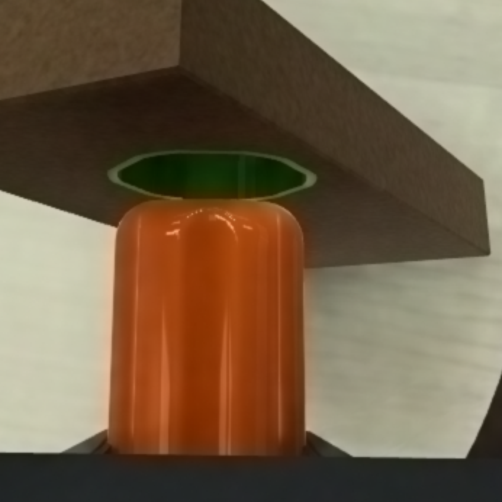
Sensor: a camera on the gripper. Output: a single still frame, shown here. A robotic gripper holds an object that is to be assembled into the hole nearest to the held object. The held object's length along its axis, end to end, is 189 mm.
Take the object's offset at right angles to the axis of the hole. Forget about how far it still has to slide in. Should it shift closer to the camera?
No

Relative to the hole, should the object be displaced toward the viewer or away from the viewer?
Away from the viewer

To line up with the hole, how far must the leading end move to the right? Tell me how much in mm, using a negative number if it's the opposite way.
0.3

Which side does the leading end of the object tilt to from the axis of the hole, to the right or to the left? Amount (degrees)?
Left, 1°

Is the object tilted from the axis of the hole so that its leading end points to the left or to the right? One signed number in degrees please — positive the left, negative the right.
1

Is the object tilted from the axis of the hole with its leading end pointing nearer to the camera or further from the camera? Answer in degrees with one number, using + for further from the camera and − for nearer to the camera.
-11

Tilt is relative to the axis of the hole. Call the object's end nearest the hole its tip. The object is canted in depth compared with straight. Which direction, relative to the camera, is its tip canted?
Toward the camera
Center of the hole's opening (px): (211,178)
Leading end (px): (209,201)
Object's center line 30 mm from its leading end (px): (206,405)
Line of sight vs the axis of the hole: 76°
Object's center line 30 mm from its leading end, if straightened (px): (204,408)
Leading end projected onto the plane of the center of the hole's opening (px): (211,146)
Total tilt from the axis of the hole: 11°
